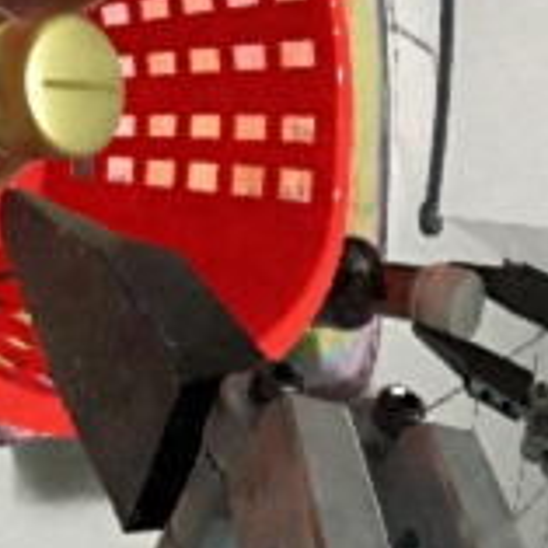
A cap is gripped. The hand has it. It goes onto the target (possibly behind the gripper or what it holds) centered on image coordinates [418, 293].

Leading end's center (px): (428, 299)
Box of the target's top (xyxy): [407, 264, 428, 322]
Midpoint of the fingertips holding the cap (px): (429, 296)
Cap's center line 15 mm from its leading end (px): (456, 307)
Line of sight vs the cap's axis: 59 degrees
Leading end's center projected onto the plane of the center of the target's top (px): (417, 297)
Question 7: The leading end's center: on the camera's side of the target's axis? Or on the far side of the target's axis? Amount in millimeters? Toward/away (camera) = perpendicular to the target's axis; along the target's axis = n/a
Can't tell exactly from this view: probably between 15 mm to the camera's side and 3 mm to the far side. I'd look again from closer, or from another side.
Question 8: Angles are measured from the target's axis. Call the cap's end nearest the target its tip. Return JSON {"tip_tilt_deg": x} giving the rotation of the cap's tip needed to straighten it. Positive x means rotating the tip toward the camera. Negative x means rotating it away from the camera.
{"tip_tilt_deg": 9}
